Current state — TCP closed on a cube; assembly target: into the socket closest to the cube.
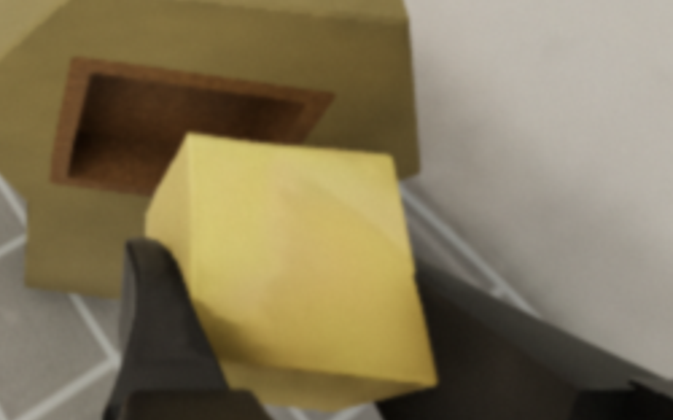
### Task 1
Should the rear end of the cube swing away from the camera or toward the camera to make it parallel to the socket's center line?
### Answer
toward
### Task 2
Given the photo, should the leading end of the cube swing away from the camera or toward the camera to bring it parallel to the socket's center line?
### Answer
away
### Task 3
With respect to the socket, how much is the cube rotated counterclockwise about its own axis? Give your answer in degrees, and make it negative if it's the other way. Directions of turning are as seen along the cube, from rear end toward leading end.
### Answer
0
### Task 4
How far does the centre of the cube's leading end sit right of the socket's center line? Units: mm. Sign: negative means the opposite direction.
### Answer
14.5
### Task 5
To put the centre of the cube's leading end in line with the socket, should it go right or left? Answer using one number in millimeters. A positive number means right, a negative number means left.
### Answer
-14.5
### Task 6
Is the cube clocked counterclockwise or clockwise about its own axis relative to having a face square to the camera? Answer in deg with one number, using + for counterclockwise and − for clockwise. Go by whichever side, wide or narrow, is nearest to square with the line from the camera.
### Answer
-22
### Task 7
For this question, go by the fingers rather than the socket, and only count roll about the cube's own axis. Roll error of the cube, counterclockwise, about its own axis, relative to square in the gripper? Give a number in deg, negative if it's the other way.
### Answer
0
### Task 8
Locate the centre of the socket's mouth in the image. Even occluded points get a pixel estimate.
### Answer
(174, 144)
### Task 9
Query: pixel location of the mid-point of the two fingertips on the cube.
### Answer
(251, 273)
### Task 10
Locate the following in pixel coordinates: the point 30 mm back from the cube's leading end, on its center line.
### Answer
(273, 356)
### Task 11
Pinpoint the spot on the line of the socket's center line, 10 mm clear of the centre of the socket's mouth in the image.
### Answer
(175, 188)
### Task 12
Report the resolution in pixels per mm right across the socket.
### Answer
5.1
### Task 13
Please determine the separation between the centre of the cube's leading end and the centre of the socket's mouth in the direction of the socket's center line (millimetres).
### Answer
9.8 mm
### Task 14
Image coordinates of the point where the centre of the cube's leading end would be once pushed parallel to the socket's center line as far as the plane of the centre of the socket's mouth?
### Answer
(250, 139)
